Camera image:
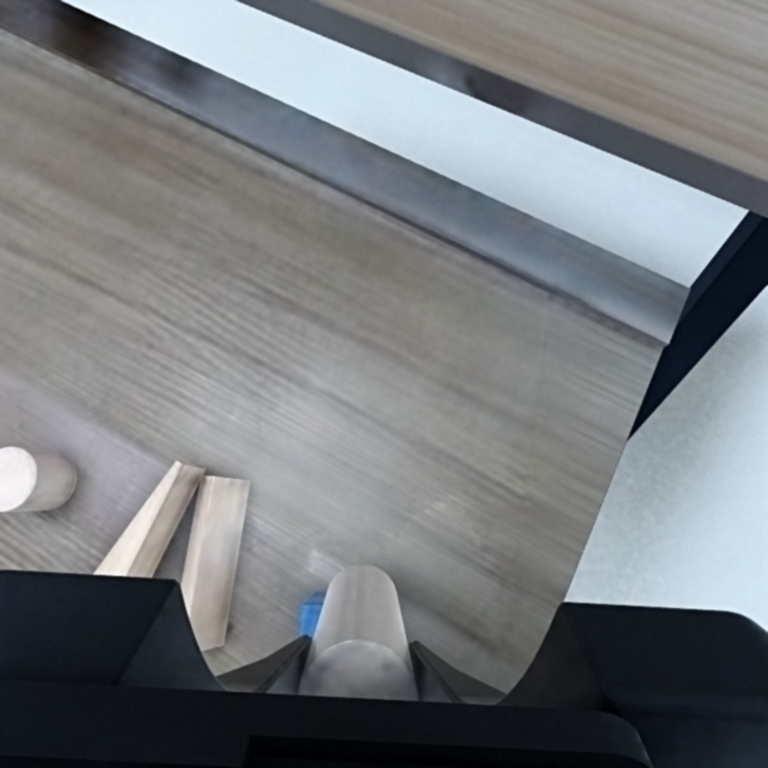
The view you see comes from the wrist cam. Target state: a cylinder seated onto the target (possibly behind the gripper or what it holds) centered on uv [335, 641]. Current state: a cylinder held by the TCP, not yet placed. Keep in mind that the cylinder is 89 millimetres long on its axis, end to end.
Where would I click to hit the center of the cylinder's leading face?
(361, 600)
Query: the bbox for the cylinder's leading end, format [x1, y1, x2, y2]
[326, 563, 397, 638]
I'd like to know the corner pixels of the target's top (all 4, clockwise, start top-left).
(300, 603), (370, 603), (370, 680), (298, 680)
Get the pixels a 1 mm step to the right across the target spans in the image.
2.4
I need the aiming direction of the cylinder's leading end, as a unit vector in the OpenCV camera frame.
[-0.03, 0.14, 0.99]
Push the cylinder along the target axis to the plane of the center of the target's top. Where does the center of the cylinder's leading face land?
(362, 598)
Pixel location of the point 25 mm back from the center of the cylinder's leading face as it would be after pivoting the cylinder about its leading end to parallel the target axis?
(356, 613)
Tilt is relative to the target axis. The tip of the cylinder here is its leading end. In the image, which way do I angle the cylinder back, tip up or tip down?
Tip down
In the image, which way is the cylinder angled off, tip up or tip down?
Tip up
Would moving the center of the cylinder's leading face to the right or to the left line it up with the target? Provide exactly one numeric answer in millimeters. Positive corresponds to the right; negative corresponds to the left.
-11.1
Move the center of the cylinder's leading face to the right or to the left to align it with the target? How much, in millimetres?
11.1 mm left
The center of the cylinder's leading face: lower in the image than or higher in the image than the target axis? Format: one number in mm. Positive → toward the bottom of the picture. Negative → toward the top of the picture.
-16.5
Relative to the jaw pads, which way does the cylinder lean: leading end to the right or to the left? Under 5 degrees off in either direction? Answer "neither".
neither
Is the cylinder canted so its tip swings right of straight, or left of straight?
Left
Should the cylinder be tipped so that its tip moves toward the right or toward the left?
Its tip should move toward the right.
